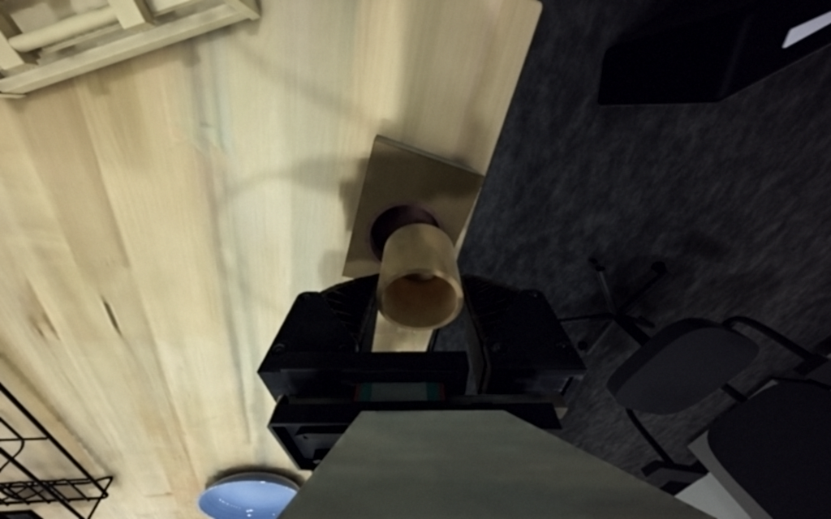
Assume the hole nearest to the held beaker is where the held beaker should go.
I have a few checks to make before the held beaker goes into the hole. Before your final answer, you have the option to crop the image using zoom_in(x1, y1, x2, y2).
zoom_in(330, 130, 480, 280)
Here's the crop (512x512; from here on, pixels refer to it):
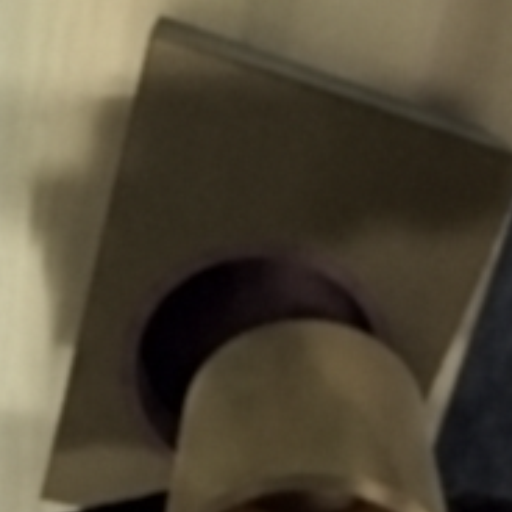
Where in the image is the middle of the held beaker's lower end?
(304, 424)
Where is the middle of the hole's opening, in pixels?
(258, 375)
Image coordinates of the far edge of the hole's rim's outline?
(276, 478)
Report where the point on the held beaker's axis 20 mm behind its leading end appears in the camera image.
(304, 474)
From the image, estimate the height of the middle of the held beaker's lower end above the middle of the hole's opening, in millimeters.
4.9
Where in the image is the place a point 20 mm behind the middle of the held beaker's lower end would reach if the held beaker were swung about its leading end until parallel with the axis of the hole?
(312, 465)
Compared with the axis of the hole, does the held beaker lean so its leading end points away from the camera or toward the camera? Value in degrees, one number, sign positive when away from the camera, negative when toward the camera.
-6
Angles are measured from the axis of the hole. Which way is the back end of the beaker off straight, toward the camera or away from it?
Away from the camera, by 6°.
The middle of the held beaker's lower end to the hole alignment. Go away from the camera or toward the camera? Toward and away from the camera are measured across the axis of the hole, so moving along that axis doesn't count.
toward
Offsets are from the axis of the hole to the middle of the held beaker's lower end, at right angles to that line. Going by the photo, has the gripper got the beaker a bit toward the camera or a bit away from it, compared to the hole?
A bit away from the camera, 12.5 mm.
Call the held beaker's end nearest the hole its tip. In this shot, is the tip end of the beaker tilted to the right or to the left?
It's tilted to the right.
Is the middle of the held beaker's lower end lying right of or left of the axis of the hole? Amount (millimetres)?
8.9 mm right
